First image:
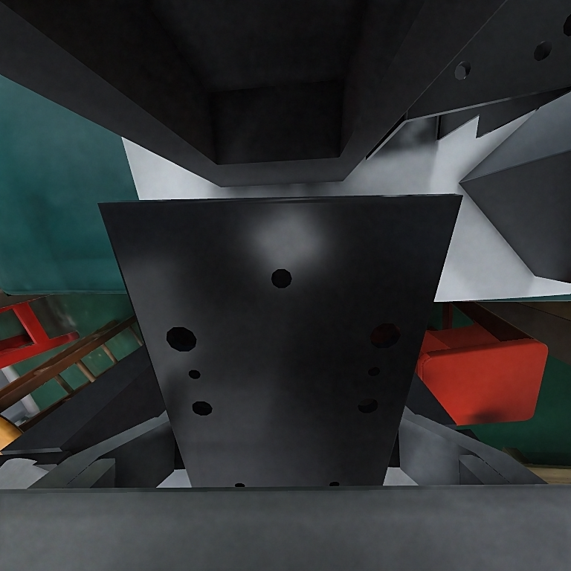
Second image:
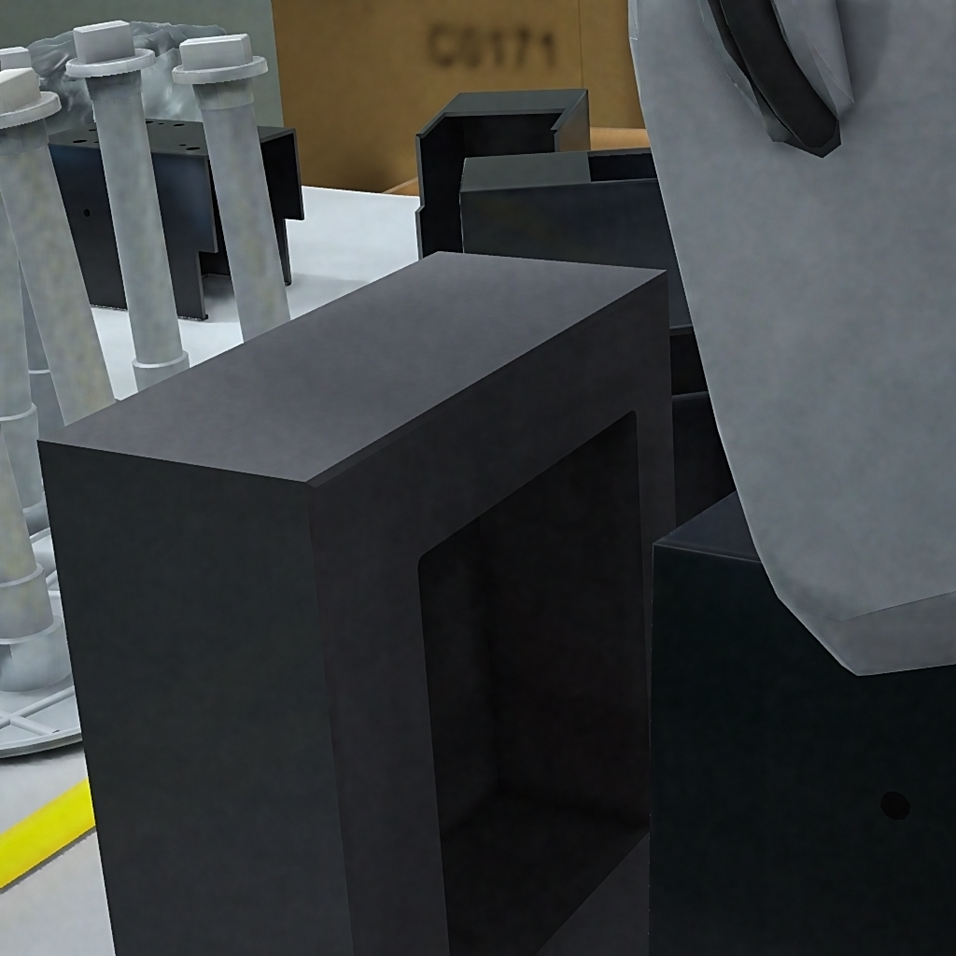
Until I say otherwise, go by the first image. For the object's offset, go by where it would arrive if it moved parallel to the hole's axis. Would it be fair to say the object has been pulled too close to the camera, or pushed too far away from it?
pulled
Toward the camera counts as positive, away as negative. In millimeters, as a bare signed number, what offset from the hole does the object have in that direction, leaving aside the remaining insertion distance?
3.0
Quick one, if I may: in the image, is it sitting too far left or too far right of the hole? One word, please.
right
